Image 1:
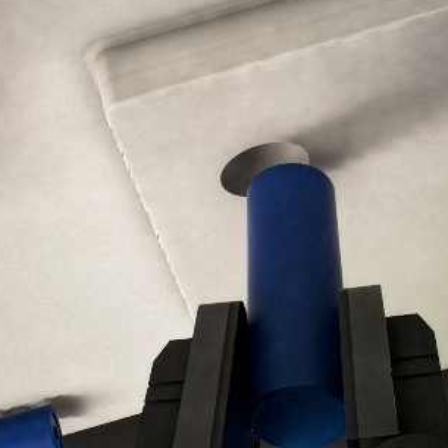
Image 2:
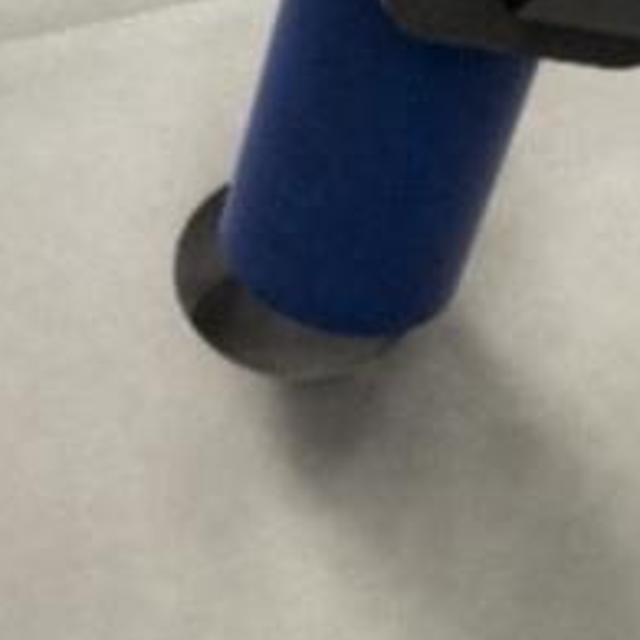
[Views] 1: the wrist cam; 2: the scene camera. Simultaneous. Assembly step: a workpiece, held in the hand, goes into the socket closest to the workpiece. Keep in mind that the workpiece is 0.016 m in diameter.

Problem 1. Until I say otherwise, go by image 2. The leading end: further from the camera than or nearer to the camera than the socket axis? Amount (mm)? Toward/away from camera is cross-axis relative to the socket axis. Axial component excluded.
nearer, 2.4 mm
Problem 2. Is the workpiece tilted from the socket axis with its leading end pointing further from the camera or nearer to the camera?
nearer
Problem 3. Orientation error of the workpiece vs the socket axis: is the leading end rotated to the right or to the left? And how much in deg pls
left, 9°
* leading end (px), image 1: [290, 193]
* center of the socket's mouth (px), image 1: [265, 170]
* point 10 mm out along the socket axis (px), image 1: [278, 214]
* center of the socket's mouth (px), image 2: [301, 269]
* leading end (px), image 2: [341, 252]
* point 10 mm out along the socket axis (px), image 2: [305, 199]
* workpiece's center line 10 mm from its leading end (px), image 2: [374, 148]
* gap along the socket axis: 7.3 mm
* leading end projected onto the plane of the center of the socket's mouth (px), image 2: [337, 302]
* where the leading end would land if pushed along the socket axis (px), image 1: [280, 161]
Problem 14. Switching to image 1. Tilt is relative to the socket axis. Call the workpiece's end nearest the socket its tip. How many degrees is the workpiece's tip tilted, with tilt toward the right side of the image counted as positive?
11°
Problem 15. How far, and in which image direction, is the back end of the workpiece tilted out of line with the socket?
11° to the left
